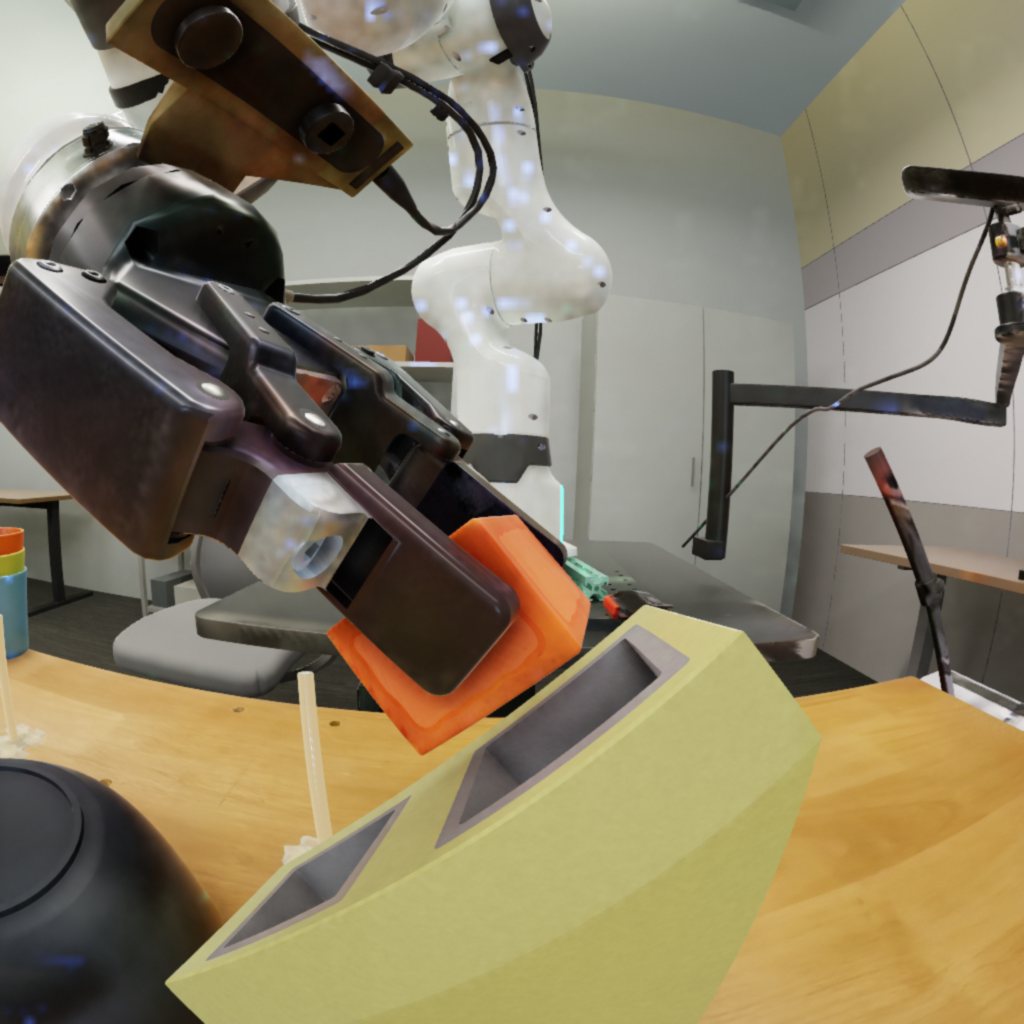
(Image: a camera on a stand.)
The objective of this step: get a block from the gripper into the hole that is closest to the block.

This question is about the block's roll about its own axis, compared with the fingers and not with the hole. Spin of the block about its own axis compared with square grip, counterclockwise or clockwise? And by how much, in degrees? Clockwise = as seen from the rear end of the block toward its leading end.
Counterclockwise, 8°

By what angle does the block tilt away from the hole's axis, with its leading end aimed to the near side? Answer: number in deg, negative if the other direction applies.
-3

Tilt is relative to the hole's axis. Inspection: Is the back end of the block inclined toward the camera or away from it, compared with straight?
The back end is inclined 3° toward the camera.

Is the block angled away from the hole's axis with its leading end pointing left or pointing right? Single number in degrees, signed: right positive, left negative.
-1

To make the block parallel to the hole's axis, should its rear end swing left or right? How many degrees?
Left, 1°

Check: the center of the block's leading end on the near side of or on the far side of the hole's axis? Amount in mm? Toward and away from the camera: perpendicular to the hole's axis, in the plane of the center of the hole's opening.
Far side, 7.2 mm

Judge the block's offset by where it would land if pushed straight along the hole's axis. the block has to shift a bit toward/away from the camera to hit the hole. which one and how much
toward, 7.2 mm

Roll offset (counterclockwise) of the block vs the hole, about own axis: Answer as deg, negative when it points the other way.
-11

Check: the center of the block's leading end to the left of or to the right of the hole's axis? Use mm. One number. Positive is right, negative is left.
-0.4
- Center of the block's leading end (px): (515, 675)
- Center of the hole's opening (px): (557, 719)
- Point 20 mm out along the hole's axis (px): (490, 641)
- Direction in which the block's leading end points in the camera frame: [0.62, 0.78, -0.10]
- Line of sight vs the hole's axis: 76°

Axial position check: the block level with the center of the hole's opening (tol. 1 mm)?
No
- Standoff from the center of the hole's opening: 11.1 mm
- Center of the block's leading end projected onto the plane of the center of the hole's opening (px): (550, 714)
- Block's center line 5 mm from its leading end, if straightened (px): (500, 656)
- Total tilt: 3°
